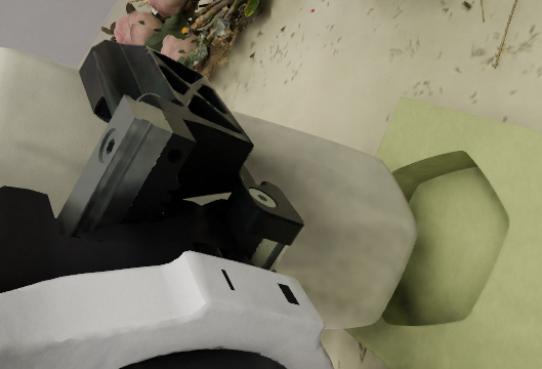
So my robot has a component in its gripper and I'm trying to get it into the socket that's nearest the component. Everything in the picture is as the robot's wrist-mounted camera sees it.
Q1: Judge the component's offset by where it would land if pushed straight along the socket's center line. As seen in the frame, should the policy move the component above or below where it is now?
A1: Above
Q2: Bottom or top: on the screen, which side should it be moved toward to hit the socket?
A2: top
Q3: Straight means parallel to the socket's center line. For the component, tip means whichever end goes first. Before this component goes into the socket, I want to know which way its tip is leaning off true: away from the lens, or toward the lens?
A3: Away from the lens
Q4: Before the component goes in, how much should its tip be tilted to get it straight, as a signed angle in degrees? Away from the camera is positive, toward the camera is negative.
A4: -4°
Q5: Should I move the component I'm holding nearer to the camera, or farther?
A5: I should move it nearer.
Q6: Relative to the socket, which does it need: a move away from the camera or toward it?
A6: toward
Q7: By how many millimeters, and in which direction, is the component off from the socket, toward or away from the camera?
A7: 22 mm away from the camera
